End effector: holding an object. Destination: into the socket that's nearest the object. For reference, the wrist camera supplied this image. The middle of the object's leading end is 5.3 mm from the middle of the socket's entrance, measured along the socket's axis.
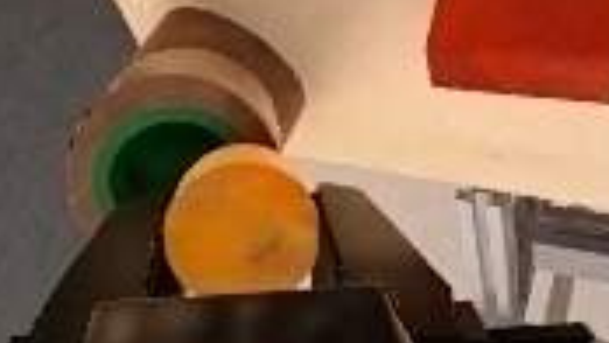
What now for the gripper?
Tilt the object's back end 10° farther from the camera, pivoting on its leading end. Move the object 15 mm left and 1 mm closer to the camera. Then push it straight in.
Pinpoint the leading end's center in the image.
(241, 205)
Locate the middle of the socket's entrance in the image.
(175, 181)
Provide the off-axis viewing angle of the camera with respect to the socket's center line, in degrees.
22
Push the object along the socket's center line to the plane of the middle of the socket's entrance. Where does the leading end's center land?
(242, 195)
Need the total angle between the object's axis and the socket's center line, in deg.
10
